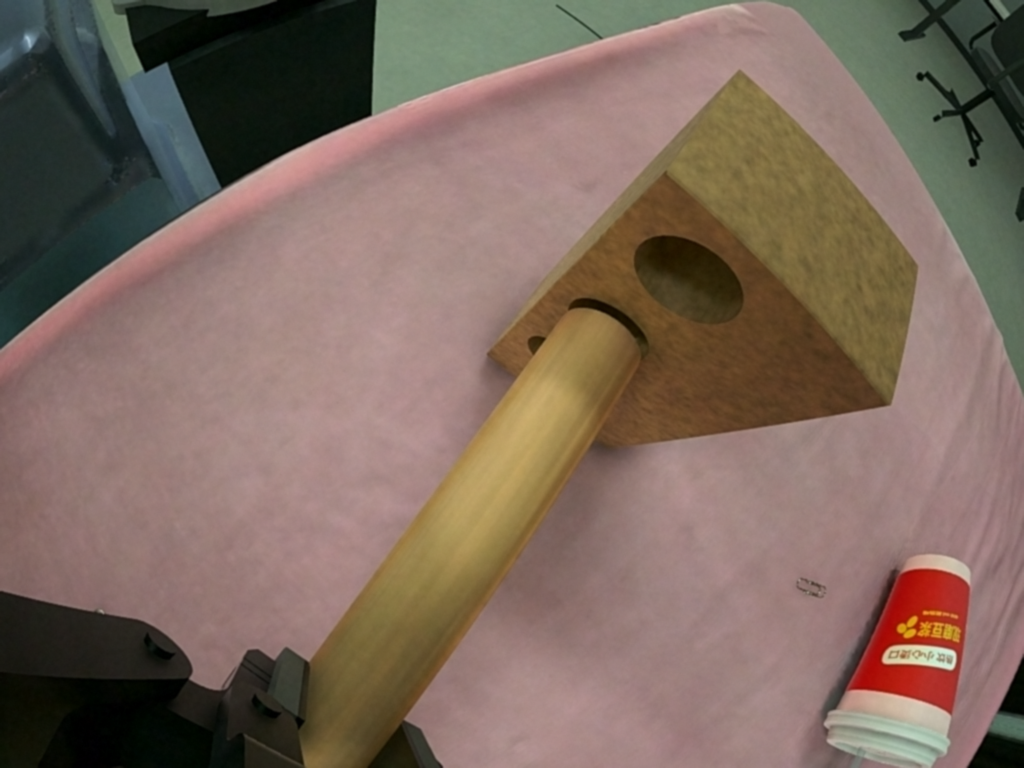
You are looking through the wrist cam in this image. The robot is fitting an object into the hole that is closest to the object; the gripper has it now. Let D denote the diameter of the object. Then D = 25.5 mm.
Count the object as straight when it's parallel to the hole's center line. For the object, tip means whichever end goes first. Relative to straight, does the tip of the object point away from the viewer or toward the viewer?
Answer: away
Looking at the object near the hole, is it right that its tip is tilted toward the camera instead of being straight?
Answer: No
